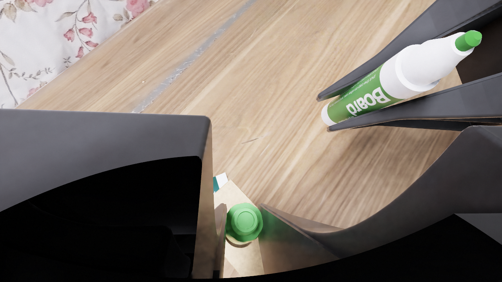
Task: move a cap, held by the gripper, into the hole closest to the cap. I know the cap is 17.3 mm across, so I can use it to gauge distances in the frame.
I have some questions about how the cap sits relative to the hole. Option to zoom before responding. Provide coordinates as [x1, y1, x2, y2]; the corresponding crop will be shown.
[190, 180, 290, 280]
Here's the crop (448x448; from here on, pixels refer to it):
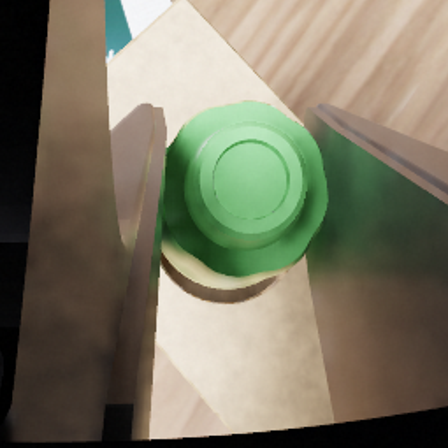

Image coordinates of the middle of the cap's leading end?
(227, 206)

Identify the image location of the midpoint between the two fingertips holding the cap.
(223, 135)

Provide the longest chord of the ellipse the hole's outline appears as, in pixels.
163

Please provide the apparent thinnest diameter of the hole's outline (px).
154

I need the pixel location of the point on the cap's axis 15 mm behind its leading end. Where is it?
(239, 192)

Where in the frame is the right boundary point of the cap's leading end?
(304, 207)

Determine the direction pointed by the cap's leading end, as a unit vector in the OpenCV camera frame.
[-0.11, 0.39, 0.92]

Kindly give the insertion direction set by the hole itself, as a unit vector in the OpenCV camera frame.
[-0.05, 0.36, 0.93]

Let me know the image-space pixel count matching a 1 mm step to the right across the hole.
7.3

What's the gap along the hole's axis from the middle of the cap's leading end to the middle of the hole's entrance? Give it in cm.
Hard to tell when looking along the axis: roughly 2.50 to 4.30 cm. A look from the side would settle it.

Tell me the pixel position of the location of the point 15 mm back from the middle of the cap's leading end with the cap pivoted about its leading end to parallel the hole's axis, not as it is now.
(229, 197)

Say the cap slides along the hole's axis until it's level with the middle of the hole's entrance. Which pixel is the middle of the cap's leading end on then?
(224, 220)

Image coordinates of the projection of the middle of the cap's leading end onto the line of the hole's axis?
(230, 206)

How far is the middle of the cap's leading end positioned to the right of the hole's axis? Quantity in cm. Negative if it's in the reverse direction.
-0.02

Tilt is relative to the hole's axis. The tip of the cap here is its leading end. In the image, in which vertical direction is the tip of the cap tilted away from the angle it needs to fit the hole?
Down

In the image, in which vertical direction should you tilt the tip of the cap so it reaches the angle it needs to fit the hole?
Up

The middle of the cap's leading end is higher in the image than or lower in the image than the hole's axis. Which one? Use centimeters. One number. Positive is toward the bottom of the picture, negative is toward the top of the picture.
0.00

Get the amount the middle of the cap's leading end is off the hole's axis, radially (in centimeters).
0.02
